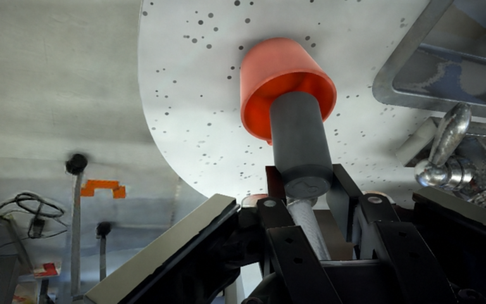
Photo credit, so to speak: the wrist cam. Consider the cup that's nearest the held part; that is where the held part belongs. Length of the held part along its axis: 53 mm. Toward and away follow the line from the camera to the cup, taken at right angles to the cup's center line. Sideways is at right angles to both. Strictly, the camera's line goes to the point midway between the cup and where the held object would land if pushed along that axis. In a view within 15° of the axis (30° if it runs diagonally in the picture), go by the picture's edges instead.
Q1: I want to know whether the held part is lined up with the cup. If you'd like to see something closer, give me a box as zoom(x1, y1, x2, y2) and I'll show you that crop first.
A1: zoom(200, 20, 400, 220)
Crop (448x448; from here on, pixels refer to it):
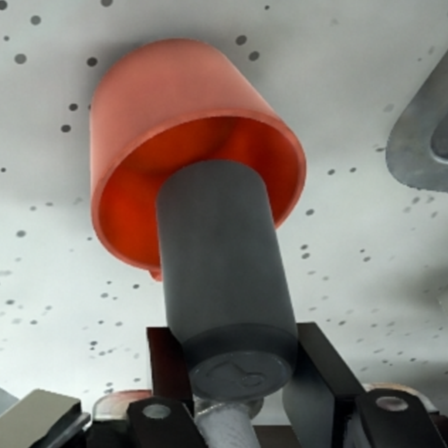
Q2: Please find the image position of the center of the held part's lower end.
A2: [209, 195]
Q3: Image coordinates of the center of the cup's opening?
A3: [199, 200]
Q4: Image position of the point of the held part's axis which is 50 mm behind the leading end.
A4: [236, 365]
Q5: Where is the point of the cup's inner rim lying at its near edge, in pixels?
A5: [171, 128]
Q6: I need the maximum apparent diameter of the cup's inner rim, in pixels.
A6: 209 px
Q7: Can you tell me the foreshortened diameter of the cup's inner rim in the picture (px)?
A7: 140 px
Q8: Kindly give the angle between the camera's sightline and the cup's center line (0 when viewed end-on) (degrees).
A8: 47.5°
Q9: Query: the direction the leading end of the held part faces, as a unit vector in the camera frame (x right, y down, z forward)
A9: [-0.02, -0.80, 0.59]
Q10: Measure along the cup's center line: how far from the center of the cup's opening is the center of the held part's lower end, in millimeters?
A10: 3.3 mm
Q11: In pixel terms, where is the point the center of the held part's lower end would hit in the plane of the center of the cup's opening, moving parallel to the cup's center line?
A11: [206, 186]
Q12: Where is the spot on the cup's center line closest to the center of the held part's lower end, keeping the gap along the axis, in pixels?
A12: [203, 209]
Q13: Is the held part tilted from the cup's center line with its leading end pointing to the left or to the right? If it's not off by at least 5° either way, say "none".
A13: right
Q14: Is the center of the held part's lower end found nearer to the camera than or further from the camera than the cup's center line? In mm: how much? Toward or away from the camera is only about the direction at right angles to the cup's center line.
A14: nearer, 4.3 mm
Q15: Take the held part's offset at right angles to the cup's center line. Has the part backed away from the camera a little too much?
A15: No
